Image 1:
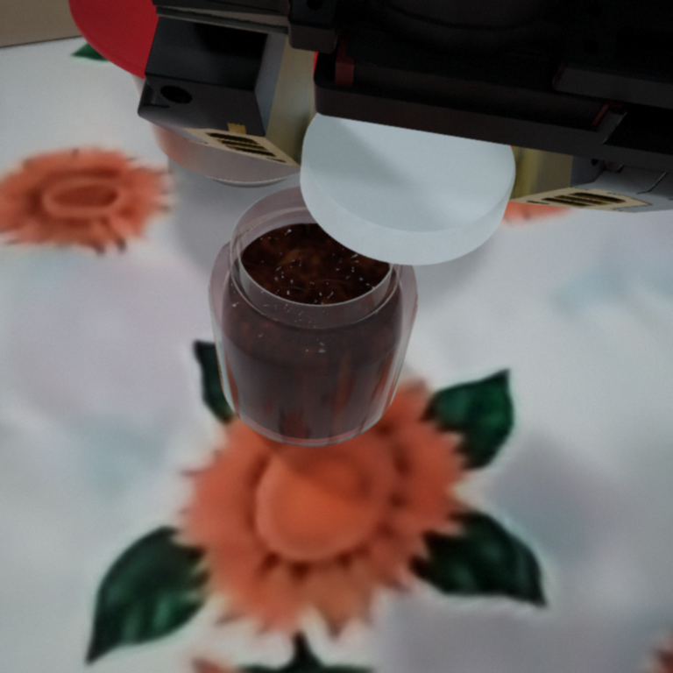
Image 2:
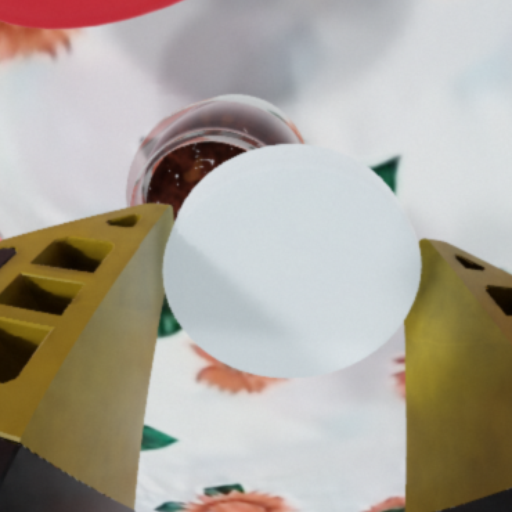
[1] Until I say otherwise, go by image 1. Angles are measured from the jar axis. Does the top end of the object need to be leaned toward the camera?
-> No
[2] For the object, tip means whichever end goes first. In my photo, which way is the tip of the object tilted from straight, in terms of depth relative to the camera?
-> Away from the camera
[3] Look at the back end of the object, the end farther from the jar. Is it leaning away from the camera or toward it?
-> Toward it
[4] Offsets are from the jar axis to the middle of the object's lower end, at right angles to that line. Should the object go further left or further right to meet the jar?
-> left
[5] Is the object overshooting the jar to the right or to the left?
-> right
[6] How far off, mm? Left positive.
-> -23 mm
